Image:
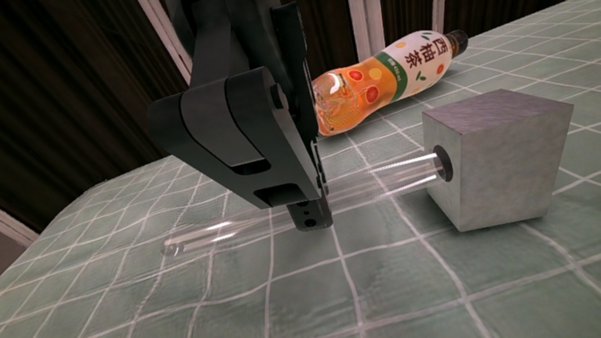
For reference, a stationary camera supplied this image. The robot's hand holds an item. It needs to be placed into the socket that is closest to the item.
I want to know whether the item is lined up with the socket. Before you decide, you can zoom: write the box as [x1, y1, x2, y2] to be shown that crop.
[300, 90, 470, 260]
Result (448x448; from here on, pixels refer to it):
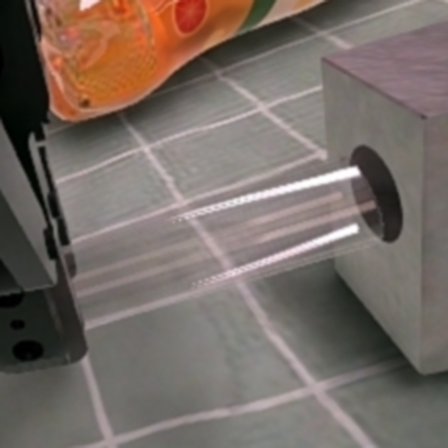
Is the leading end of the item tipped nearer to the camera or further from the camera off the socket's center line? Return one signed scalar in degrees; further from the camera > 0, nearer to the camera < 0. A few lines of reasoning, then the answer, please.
If it were straight, the item would be seen about 70° from end-on
It's seen about 74° from end-on
Its tail end leans 74 - 70 = 4° further from the camera, so its leading end points nearer to the camera
=> -4
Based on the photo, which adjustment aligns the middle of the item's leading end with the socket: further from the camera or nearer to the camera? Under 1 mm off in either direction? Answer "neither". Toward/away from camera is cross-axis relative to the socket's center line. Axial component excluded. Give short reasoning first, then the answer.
Leading end at (359, 198), socket at (374, 193)
Gap along the axis ≈ 2.0 mm
Pushed straight in, it lands at (369, 196)
Its miss has a component of 5.3 px further from the camera
Scale that way ≈ 2.04 px/mm
Offset = 5.3 / 2.04 = 2.6 mm
=> Nearer
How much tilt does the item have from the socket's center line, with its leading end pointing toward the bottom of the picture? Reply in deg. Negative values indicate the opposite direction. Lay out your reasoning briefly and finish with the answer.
Leading end at (359, 198)
50 mm back along its center line: (131, 269)
If it were straight, that would be at (126, 256)
The difference has a component of 13.9 px toward the bottom of the picture
At about 4.41 px/mm, that's 13.9 / 4.41 = 3.2 mm
Its tail end leans asin(3.2 / 50) = 4° that way, so its leading end points toward the top of the picture
=> -4
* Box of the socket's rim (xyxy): [349, 145, 402, 242]
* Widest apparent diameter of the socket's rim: 102 px
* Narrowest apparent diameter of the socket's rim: 43 px
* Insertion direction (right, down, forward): [0.95, -0.26, -0.18]
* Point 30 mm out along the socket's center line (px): (226, 230)
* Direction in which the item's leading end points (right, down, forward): [0.91, -0.32, -0.25]
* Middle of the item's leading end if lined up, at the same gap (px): (364, 196)
